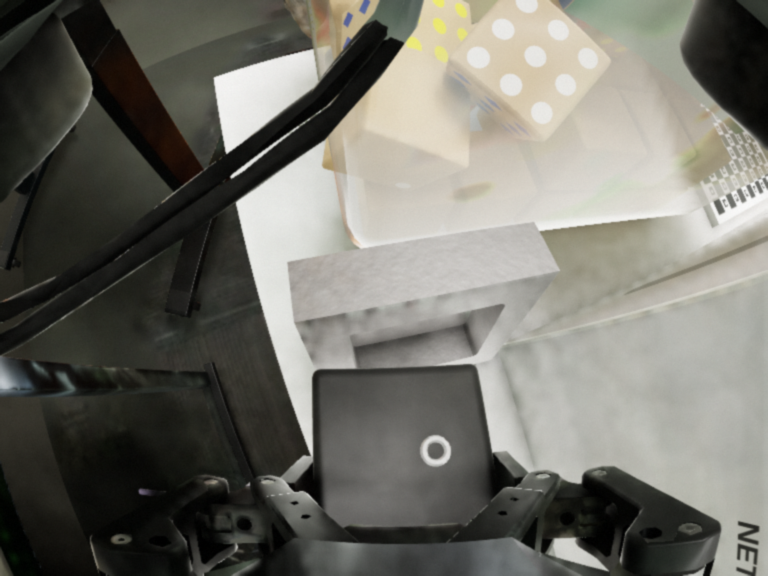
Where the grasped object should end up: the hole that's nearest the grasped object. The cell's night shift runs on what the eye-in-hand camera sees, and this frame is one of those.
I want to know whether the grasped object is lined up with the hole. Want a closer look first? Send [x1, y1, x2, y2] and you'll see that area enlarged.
[160, 156, 580, 576]
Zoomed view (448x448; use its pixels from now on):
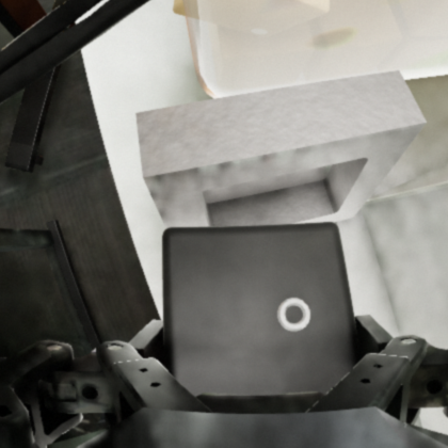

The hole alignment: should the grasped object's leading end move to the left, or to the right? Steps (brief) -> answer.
Leading end at (244, 250), hole at (282, 204)
Gap along the axis ≈ 17.6 mm
Pushed straight in, it lands at (236, 216)
Its miss has a component of 47.0 px to the left
Scale that way ≈ 2.02 px/mm
Offset = 47.0 / 2.02 = 23.3 mm
Answer: right

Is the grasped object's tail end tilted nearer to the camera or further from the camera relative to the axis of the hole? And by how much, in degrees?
4° nearer

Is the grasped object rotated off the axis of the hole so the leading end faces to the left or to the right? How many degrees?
7° right

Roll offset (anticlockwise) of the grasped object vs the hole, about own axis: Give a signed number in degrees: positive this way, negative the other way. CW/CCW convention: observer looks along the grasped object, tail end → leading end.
-8

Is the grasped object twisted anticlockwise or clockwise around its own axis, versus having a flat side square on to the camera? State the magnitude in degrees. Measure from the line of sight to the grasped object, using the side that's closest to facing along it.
11° clockwise
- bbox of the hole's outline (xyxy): [199, 155, 375, 241]
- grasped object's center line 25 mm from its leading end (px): (249, 300)
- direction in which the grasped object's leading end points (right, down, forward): [-0.09, -0.83, 0.55]
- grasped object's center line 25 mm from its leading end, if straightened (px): (256, 300)
